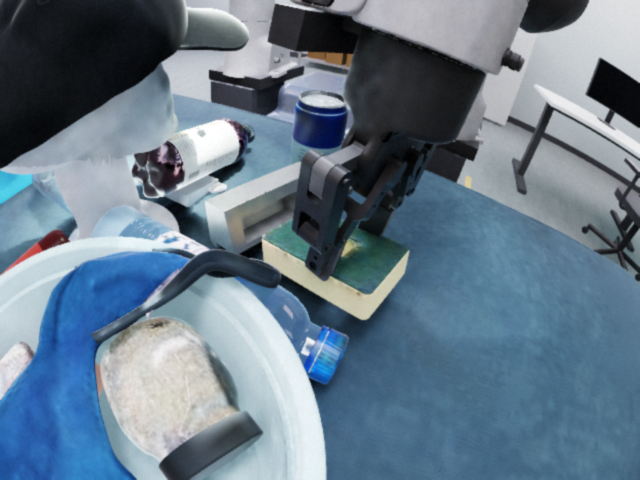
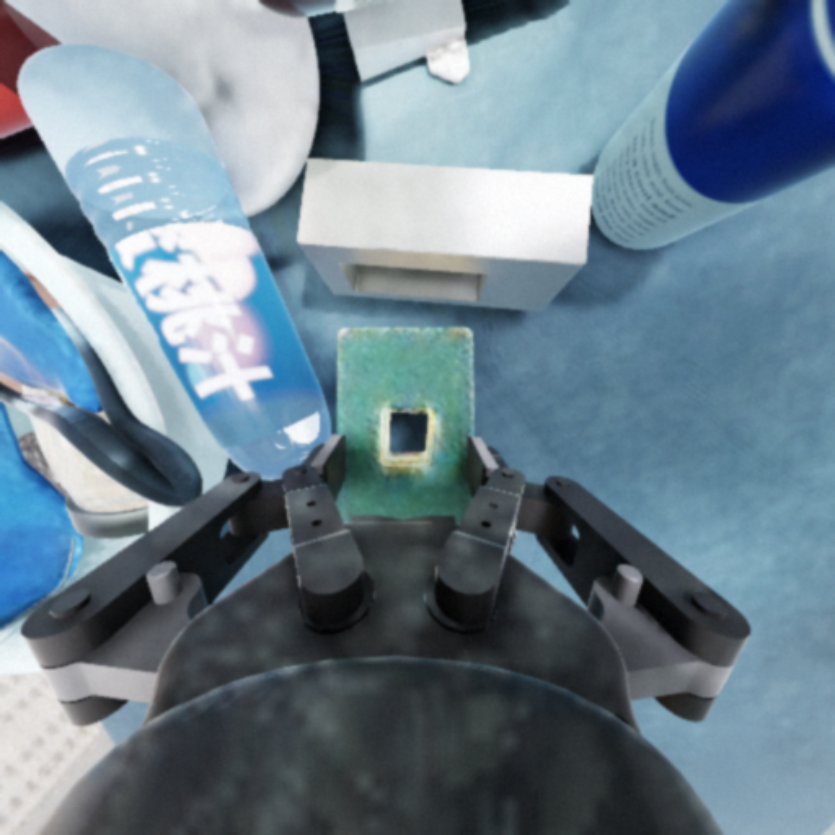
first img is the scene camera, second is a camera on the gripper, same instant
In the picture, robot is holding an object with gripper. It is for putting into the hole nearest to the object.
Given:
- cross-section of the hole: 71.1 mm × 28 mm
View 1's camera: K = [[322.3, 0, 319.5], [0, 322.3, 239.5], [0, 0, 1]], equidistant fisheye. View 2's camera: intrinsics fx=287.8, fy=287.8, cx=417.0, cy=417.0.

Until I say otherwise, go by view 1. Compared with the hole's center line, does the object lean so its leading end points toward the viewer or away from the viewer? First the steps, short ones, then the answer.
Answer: Leading end at (287, 233)
50 mm back along its center line: (329, 253)
If it were straight, that would be at (325, 252)
The difference has a component of 4.7 px away from the viewer
At about 0.7 px/mm, that's 4.7 / 0.7 = 6.7 mm
Its tail end leans asin(6.7 / 50) = 8° that way, so its leading end points toward the viewer
=> Toward
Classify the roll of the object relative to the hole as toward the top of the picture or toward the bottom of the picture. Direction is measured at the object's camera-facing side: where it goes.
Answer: Up
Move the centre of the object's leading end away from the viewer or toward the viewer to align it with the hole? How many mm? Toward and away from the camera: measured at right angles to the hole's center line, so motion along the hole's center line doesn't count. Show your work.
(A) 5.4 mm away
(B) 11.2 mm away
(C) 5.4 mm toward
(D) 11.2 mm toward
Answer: View 1: leading end at (287, 233), hole at (273, 216)
View 2: leading end at (406, 332), hole at (414, 283)
Let g be the gap along the axis, d the offset away from view 1's camera, and s the offset downward in view 1
s ≈ 9.0 mm
In view 1 it looks 18.9 mm out along the axis: 0.67 g + 0.74 d - 0.02 s = 18.9
In view 2 it looks -1.3 mm across the axis (right is positive): 0.79 d - 0.62 s = -1.3
Solving: g = 22.5 mm, d = 5.4 mm
=> C
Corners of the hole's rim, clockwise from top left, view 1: (240, 217), (298, 190), (301, 214), (246, 243)
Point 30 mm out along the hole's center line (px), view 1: (293, 225)
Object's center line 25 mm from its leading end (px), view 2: (406, 378)
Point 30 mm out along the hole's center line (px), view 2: (408, 340)
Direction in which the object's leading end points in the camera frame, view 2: [0.00, -1.00, -0.04]
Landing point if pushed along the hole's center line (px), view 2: (410, 292)
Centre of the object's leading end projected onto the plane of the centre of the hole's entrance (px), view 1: (272, 226)
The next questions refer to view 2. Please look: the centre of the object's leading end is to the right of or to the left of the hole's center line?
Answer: Left
